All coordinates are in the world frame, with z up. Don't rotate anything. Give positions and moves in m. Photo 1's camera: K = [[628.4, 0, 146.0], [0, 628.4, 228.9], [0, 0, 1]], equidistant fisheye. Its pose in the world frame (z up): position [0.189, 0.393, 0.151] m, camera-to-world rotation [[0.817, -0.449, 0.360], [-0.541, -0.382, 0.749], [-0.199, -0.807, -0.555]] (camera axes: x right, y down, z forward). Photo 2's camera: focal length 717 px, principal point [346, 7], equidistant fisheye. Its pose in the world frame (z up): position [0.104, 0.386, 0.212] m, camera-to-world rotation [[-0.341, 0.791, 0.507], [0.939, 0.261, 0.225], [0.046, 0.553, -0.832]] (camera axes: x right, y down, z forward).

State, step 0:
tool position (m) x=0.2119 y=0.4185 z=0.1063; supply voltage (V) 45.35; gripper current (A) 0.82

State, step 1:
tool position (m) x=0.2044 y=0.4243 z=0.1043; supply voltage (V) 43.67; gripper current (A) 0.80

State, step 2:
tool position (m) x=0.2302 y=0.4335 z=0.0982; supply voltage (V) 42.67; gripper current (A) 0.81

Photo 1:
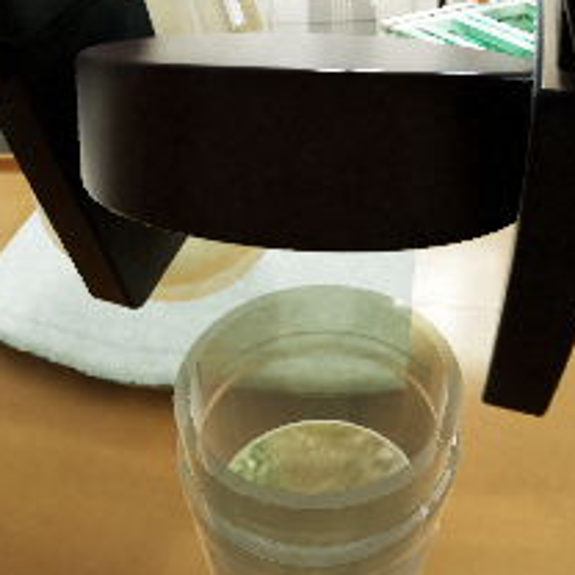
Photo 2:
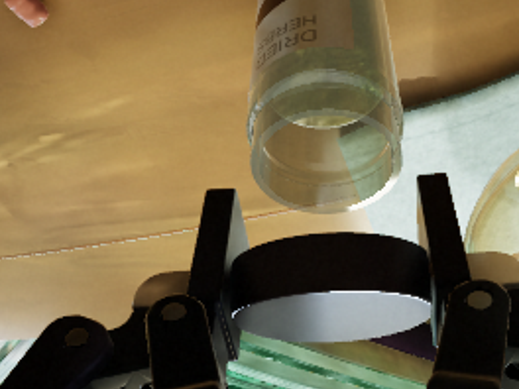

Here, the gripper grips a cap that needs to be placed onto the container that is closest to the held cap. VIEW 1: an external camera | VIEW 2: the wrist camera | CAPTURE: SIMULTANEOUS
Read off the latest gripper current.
0.81 A
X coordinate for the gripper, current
0.2302 m
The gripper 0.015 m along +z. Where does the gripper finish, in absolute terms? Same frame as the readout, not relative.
x=0.2302 y=0.4335 z=0.1132
